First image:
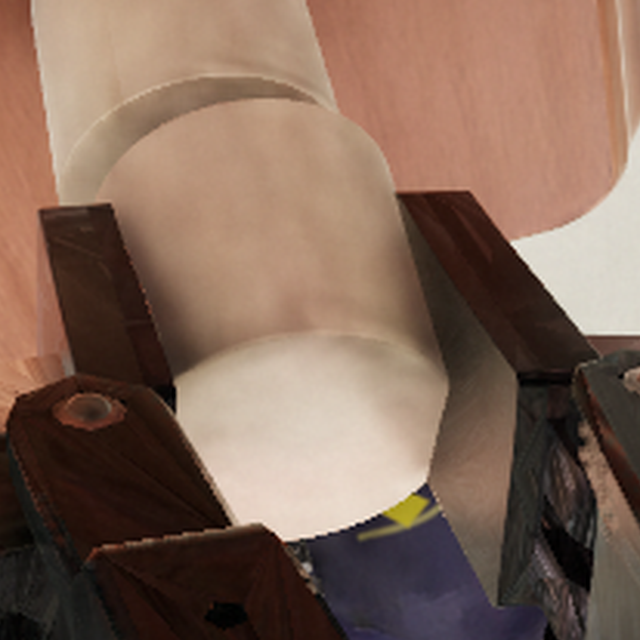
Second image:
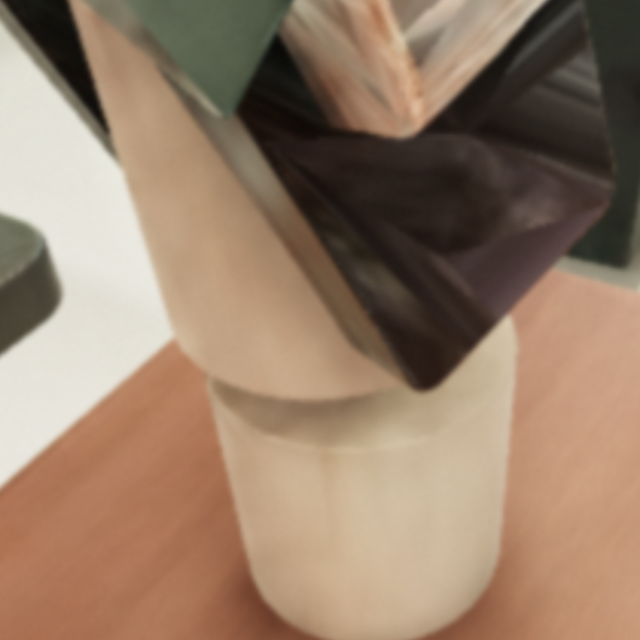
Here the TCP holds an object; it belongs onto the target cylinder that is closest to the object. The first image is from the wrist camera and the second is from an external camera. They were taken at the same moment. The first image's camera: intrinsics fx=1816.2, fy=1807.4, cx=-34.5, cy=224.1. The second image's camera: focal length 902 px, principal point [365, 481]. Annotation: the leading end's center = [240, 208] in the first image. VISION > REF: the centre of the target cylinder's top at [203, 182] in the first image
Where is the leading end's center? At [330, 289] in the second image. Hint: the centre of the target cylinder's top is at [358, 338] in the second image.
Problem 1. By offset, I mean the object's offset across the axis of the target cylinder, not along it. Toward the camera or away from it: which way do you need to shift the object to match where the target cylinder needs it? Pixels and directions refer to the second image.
Toward
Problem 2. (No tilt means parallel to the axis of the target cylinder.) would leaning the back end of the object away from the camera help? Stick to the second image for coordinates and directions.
yes
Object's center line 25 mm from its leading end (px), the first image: [287, 407]
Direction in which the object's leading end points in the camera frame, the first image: [-0.06, -0.70, 0.71]
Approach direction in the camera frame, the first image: [-0.08, -0.73, 0.68]
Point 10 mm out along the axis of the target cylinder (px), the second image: [349, 243]
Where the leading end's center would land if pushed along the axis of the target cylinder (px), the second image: [334, 328]
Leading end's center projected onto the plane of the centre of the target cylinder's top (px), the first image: [232, 176]
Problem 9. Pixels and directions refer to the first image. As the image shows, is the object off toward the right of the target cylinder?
Yes
